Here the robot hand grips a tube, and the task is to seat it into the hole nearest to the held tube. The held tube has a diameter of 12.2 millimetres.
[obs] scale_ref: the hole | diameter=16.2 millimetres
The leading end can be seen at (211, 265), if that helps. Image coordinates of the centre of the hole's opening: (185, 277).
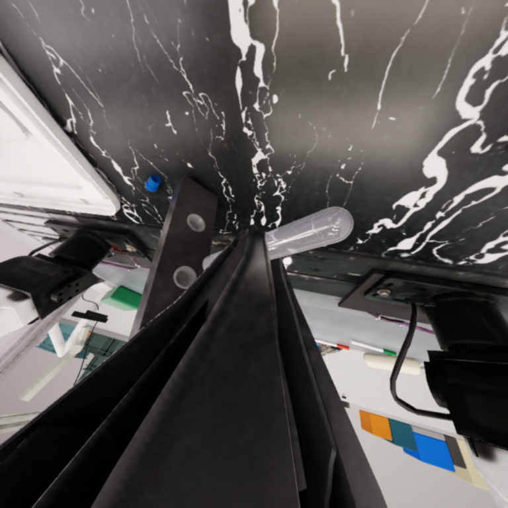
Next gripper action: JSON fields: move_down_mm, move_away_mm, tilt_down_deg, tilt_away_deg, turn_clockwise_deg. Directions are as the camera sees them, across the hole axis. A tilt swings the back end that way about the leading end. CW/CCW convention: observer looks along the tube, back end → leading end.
{"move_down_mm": 0.1, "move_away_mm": 4.1, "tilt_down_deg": -3, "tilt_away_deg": 0, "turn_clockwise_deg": 0}
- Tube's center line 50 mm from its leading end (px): (278, 242)
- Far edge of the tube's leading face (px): (218, 262)
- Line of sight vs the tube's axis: 35.0 degrees
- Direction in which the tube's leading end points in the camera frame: [-0.74, 0.23, 0.63]
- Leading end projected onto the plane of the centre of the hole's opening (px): (180, 279)
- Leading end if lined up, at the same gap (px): (216, 263)
